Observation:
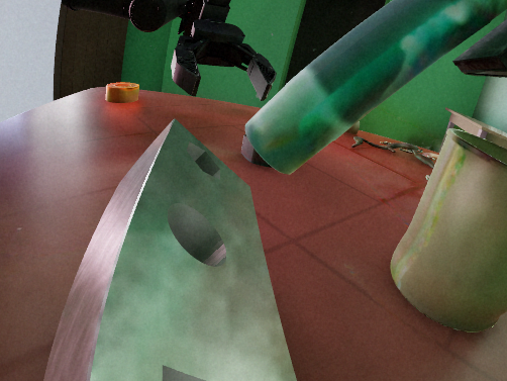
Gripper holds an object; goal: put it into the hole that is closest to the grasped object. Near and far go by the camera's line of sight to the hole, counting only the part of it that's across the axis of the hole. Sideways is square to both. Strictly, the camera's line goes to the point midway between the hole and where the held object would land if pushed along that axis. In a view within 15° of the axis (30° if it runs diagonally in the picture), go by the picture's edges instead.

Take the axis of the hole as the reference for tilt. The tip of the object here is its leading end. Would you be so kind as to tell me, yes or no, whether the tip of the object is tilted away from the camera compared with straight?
Yes
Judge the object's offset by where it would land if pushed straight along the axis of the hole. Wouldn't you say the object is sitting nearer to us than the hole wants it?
No
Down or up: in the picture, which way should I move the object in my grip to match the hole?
down
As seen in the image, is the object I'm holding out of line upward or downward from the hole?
upward
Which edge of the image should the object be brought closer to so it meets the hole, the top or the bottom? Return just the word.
bottom
